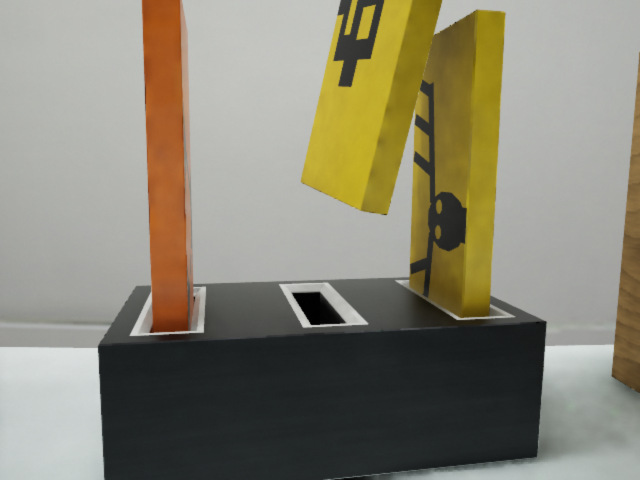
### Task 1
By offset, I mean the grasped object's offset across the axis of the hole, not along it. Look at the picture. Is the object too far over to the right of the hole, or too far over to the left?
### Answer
right
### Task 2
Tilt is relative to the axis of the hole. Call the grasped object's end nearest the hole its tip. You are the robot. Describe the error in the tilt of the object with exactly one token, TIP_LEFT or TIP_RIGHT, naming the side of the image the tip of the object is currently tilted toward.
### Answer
TIP_LEFT
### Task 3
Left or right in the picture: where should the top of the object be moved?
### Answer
Left
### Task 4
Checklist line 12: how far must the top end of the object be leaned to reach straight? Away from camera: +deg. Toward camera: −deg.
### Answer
3°
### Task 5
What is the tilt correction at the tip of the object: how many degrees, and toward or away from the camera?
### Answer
3° toward the camera
